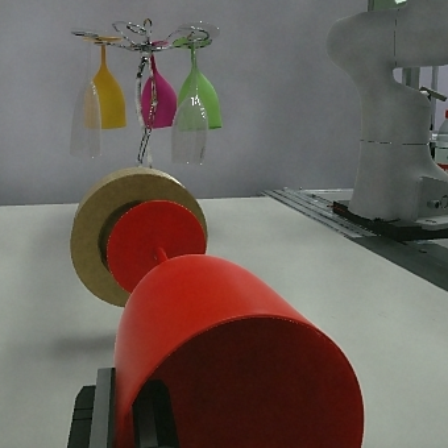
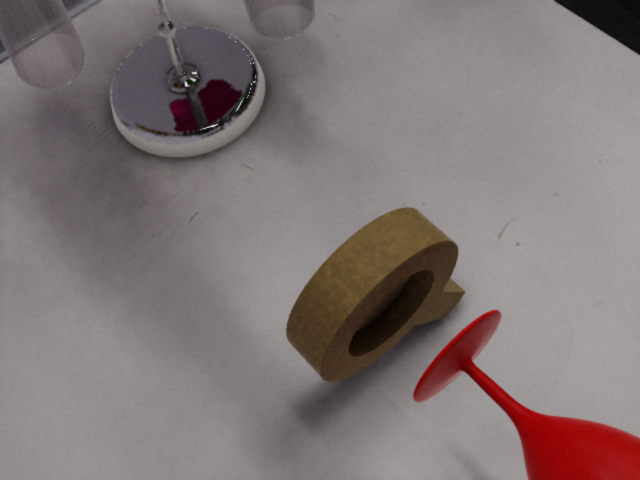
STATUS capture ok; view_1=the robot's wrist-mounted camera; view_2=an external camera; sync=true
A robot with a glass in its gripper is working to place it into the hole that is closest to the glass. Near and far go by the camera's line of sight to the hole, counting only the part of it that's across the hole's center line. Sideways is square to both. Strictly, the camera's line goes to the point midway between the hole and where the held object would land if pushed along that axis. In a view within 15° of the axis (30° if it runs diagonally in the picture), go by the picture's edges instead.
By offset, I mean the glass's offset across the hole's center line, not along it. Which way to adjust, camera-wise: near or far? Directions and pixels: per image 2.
Far.
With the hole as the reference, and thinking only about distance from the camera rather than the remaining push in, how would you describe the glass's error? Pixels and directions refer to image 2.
Closer to the camera than the target
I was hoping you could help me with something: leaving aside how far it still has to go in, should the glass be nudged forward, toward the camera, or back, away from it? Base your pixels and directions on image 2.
back
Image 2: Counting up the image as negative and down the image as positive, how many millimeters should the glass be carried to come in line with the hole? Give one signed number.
+9 mm
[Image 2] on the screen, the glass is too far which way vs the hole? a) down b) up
b
